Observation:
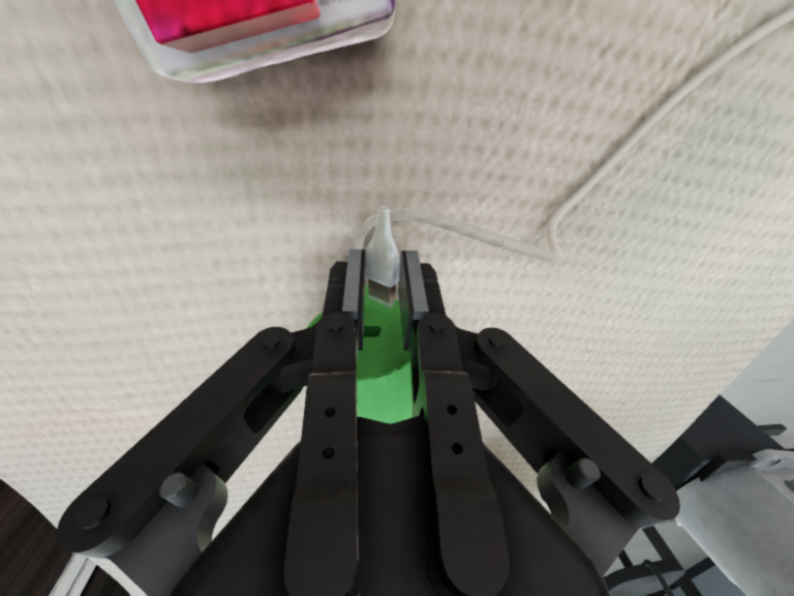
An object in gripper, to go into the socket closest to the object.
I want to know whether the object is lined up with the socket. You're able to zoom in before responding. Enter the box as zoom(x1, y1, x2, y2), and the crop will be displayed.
zoom(290, 160, 470, 340)
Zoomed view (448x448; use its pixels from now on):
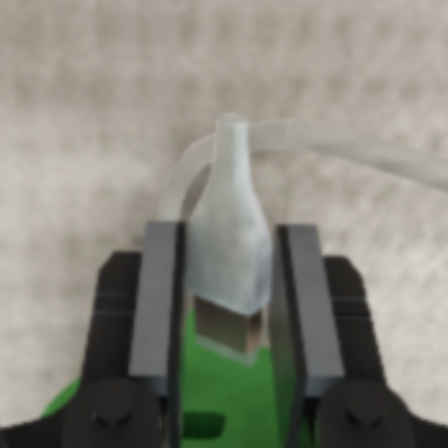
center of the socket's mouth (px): (184, 425)
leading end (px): (226, 352)
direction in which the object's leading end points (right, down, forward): [-0.05, 0.82, 0.57]
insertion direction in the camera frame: [0.06, 0.82, 0.56]
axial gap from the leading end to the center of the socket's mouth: 14.8 mm
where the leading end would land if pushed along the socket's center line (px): (233, 414)
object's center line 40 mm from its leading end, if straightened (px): (205, 143)

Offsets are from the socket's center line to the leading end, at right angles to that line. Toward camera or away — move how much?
1.2 mm toward the camera.

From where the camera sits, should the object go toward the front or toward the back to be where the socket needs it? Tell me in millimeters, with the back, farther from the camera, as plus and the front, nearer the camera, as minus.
-1.2 mm

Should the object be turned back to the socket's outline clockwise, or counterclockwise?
counterclockwise

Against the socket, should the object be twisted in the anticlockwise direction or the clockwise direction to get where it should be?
anticlockwise

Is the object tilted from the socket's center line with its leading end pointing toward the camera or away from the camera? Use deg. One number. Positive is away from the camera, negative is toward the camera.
+1

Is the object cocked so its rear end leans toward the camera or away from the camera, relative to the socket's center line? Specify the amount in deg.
toward, 1°

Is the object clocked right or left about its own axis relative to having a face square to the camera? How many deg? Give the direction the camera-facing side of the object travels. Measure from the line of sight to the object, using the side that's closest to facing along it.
left, 36°

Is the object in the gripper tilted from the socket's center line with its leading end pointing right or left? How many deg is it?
left, 6°

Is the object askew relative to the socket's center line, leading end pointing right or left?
left
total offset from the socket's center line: 9.8 mm
